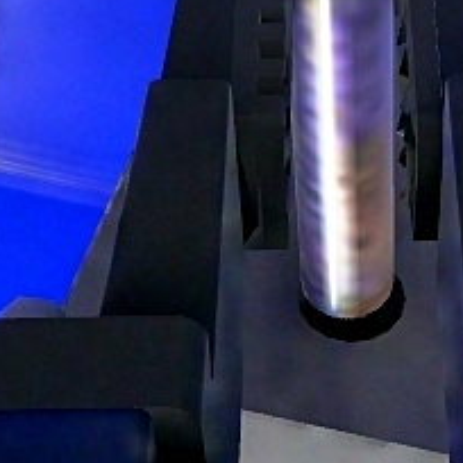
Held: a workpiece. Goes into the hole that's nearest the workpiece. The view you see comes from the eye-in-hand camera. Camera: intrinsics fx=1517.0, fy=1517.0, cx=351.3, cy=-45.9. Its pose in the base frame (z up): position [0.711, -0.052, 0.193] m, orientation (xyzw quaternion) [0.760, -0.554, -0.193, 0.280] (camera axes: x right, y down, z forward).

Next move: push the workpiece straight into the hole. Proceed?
Not yet. Tilt the workpiece's back end 4° right, pivoting on its leading end. Then push it straight in.
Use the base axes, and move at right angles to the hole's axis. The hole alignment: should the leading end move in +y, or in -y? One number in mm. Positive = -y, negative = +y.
+0.4
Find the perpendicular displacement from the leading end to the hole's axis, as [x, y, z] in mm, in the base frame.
[0.1, -0.4, 0.6]
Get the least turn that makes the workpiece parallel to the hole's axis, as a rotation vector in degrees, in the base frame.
[0, -1, -4]
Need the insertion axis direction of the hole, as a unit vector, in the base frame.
[-0.96, -0.27, 0.00]
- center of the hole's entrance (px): (351, 296)
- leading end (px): (347, 284)
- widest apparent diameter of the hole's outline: 110 px
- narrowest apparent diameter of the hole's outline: 88 px
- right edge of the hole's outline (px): (405, 300)
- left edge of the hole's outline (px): (296, 292)
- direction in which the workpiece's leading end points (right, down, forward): [0.02, 0.78, 0.63]
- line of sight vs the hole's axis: 38°
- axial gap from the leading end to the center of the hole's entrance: 1.5 mm
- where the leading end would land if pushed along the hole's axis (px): (347, 292)
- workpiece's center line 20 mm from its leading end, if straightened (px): (354, 168)
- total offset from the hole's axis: 0.8 mm
